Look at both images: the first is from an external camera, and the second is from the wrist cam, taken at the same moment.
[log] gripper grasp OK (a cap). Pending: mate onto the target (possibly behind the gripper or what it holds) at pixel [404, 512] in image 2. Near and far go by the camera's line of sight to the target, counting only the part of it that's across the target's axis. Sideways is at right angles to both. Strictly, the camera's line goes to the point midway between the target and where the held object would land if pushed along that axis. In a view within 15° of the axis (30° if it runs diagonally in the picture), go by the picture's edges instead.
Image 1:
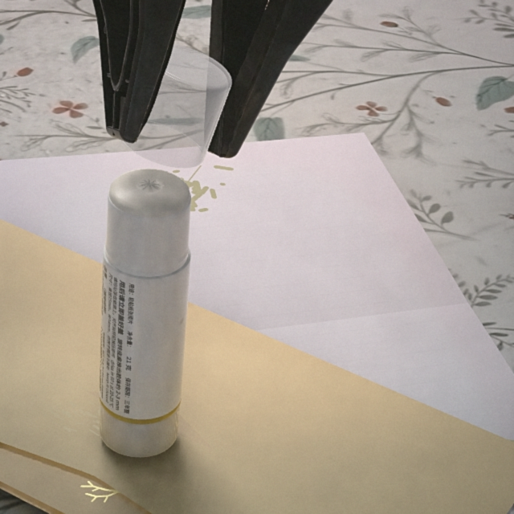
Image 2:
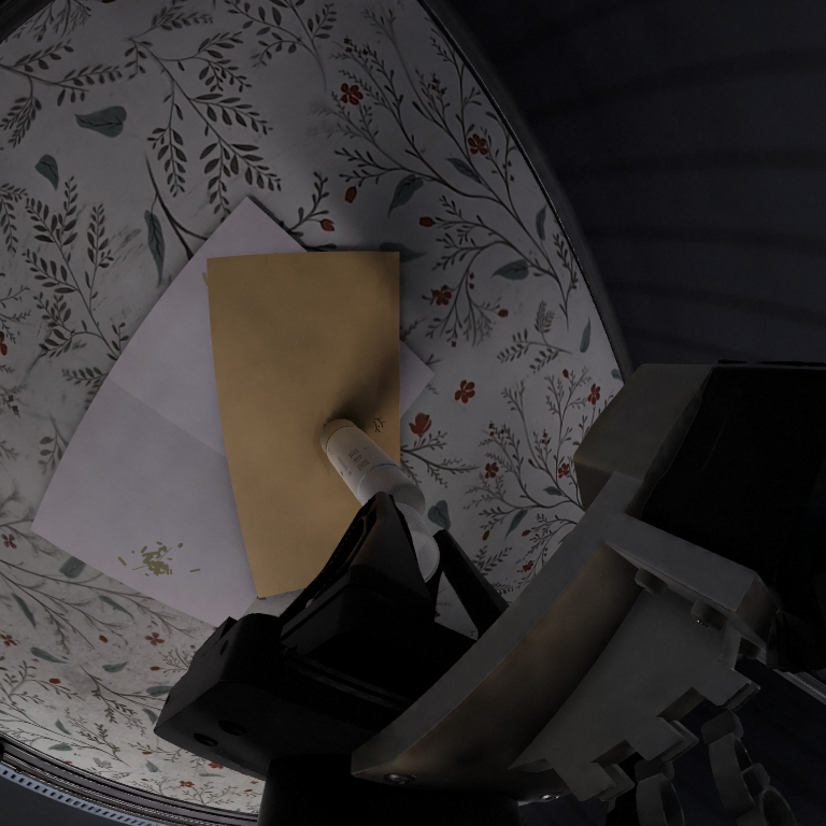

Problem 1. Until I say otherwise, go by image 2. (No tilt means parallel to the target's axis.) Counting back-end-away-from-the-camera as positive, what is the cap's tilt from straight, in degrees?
-16 degrees
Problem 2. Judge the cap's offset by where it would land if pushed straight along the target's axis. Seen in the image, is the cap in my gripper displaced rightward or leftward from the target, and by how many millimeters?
Leftward, 9.1 mm
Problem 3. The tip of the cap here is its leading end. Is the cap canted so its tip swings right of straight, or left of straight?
Right
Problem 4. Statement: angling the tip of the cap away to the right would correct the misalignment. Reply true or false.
false
